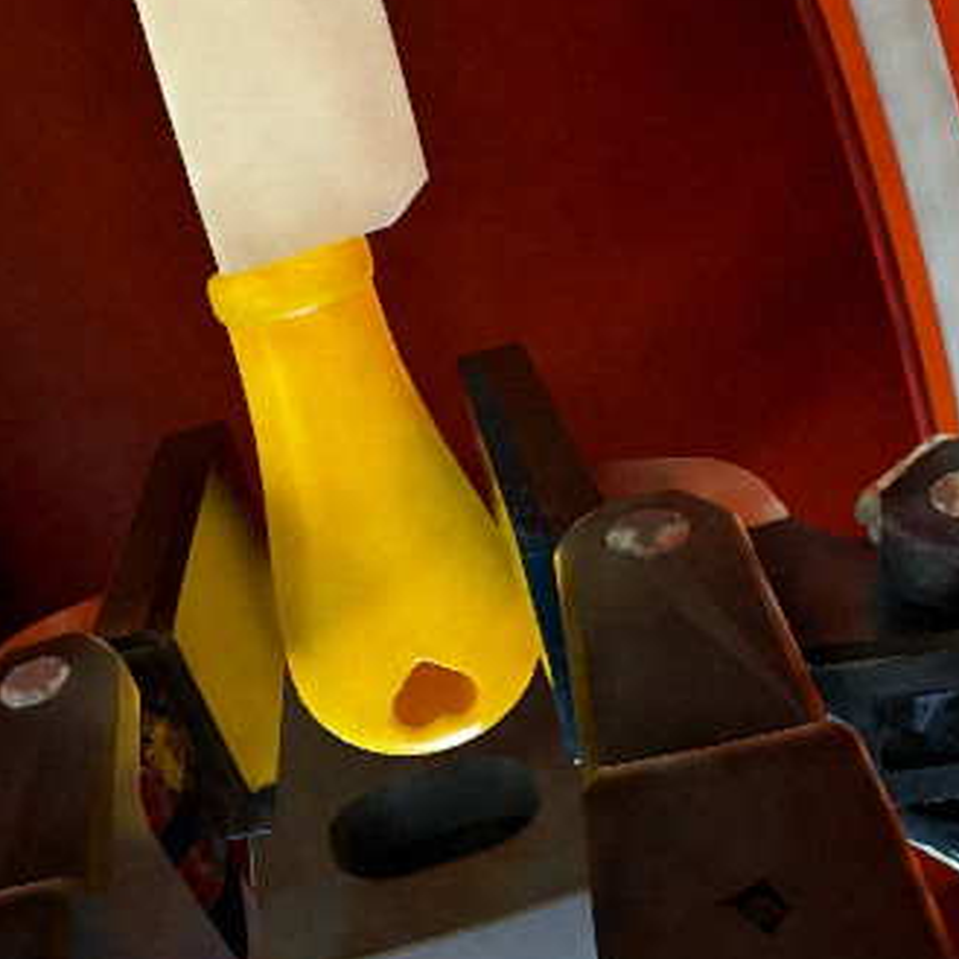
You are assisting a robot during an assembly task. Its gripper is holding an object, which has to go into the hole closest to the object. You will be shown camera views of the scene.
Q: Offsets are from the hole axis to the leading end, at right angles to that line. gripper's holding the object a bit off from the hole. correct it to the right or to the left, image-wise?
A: to the left
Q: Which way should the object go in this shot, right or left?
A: It should go left.
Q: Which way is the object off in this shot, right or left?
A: It's off to the right.
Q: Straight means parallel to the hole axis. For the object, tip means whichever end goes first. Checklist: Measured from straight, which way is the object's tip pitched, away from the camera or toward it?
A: The tip is pitched 1.9° toward the camera.
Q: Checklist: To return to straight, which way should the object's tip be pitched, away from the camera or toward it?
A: The tip should be pitched 1.9° away from the camera.
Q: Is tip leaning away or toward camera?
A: toward
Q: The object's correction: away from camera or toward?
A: Away from the camera.
